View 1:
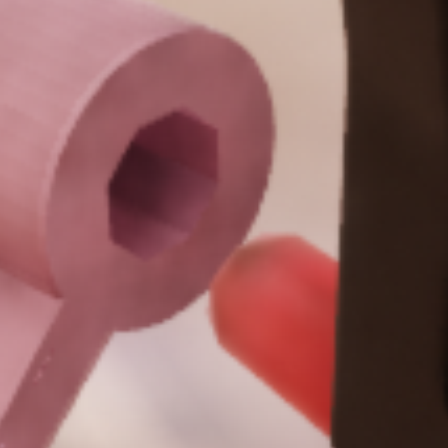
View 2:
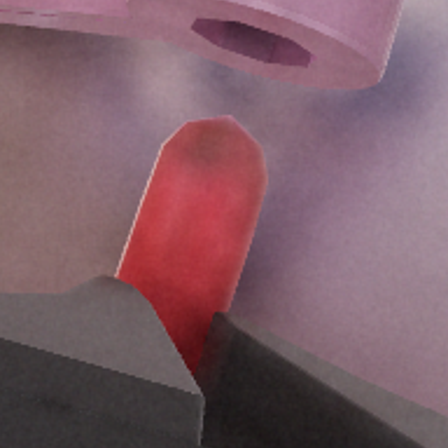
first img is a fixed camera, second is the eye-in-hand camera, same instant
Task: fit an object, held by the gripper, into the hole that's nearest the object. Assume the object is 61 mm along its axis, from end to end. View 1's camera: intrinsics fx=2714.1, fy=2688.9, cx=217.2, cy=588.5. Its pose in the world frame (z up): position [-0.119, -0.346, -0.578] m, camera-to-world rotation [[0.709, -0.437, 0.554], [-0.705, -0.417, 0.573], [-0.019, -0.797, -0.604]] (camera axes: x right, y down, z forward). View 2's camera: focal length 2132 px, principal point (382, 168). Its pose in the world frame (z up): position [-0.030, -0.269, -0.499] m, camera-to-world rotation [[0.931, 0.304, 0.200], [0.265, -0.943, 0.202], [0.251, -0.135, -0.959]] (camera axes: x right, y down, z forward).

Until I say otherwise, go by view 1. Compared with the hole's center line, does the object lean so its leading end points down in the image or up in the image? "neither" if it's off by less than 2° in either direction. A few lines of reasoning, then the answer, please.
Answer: Leading end at (224, 261)
10 mm back along its center line: (331, 344)
If it were straight, that would be at (333, 314)
The difference has a component of 28.1 px down in the image
At about 15.21 px/mm, that's 28.1 / 15.21 = 1.8 mm
Its tail end leans asin(1.8 / 10) = 10° that way, so its leading end points up in the image
Answer: up
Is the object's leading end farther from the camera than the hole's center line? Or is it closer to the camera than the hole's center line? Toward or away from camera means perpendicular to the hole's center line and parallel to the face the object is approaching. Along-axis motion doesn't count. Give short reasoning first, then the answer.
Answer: View 1: leading end at (224, 261), hole at (164, 184)
View 2: leading end at (229, 114), hole at (253, 42)
Let g be the gap along the axis, d the offset away from view 1's camera, and s the offset downward in view 1
s ≈ 2.9 mm
In view 1 it looks 5.9 mm out along the axis: 0.77 g + 0.64 d - 0.01 s = 5.9
In view 2 it looks -0.3 mm across the axis (right is positive): 0.69 d - 0.73 s = -0.3
Solving: g = 5.5 mm, d = 2.6 mm
Answer: farther
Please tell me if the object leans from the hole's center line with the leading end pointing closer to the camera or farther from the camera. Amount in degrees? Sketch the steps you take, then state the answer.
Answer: If it were straight, the object would be seen about 52° from end-on
It's seen about 63° from end-on
Its tail end leans 63 - 52 = 11° farther from the camera, so its leading end points closer to the camera
Answer: 11° closer
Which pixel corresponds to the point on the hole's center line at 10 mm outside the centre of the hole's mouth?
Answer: (270, 234)
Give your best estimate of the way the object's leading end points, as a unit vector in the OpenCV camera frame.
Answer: [-0.70, -0.60, 0.39]
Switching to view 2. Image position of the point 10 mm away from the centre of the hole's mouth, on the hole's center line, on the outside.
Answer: (219, 158)
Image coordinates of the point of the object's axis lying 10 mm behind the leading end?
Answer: (193, 229)
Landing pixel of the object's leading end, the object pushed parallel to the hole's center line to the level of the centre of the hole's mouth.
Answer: (247, 53)
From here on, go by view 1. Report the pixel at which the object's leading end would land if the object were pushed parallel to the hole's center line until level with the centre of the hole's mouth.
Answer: (168, 234)
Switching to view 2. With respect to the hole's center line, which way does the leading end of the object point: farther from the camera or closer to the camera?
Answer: closer
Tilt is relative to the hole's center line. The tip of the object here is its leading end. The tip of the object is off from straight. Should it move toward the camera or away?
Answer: away
